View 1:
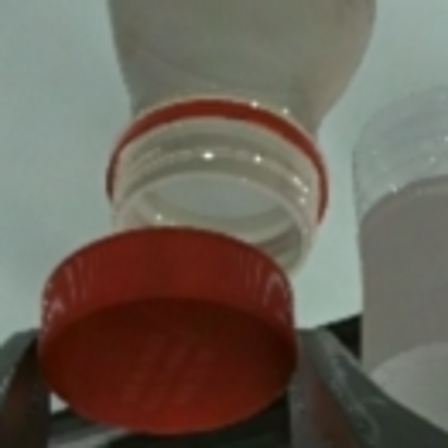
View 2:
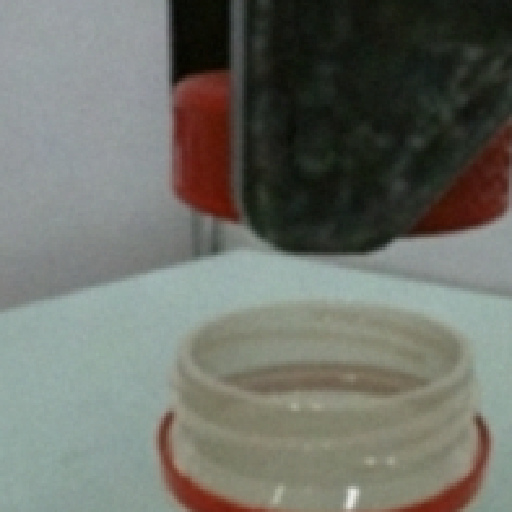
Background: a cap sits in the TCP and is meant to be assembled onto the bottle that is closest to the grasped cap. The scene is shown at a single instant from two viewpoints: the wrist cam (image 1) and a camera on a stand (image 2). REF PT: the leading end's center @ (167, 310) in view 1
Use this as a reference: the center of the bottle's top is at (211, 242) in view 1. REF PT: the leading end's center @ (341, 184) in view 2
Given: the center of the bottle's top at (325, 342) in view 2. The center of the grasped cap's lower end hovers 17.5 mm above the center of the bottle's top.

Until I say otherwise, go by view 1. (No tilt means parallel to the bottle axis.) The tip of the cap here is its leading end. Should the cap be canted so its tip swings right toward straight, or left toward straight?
Right
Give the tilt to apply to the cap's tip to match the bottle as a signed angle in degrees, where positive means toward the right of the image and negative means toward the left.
+7°
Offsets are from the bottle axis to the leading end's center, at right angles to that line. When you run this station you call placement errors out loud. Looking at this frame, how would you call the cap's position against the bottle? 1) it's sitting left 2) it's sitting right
1
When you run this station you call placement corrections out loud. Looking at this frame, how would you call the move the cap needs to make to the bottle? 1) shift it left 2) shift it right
2
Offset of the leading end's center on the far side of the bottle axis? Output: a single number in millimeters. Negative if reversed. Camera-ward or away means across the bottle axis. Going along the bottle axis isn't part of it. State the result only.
-3.1
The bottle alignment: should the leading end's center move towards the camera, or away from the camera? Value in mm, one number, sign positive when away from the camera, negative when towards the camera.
3.1
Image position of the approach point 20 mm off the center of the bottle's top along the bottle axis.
(200, 338)
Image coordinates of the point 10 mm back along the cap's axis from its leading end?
(168, 363)
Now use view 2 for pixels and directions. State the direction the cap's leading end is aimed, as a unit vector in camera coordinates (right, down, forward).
[-0.02, 0.95, 0.32]
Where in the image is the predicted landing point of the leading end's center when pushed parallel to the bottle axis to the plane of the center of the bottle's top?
(339, 325)
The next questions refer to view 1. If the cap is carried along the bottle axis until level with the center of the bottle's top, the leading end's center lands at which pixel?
(179, 226)
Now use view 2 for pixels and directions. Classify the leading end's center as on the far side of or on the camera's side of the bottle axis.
Far side
